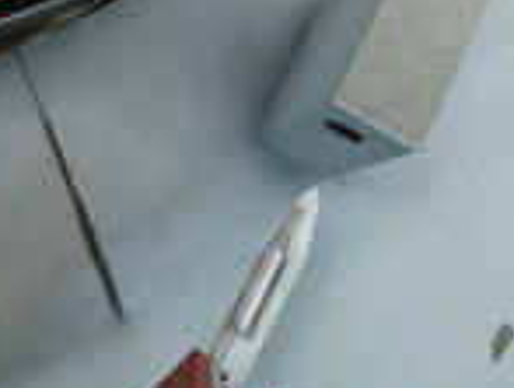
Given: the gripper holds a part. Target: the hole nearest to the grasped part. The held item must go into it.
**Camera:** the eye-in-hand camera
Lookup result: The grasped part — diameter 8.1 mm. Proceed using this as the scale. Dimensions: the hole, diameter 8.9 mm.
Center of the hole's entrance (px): (344, 131)
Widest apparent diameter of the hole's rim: 44 px
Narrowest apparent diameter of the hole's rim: 12 px
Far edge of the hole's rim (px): (341, 136)
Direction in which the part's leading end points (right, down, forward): [0.43, -0.81, 0.41]
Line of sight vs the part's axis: 67°
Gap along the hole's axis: 13.2 mm
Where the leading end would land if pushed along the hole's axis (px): (344, 131)
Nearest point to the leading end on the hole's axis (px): (316, 188)
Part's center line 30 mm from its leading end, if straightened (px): (249, 321)

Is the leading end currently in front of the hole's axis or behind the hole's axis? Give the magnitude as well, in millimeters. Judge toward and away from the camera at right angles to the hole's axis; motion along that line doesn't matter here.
Unclear from this view: somewhere between 9.0 mm in front and 3.0 mm behind. A closer look or another angle would help.

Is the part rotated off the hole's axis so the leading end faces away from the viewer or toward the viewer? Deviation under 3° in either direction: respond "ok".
Away

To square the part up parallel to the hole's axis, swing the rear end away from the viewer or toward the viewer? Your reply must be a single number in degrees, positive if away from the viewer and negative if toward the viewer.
11
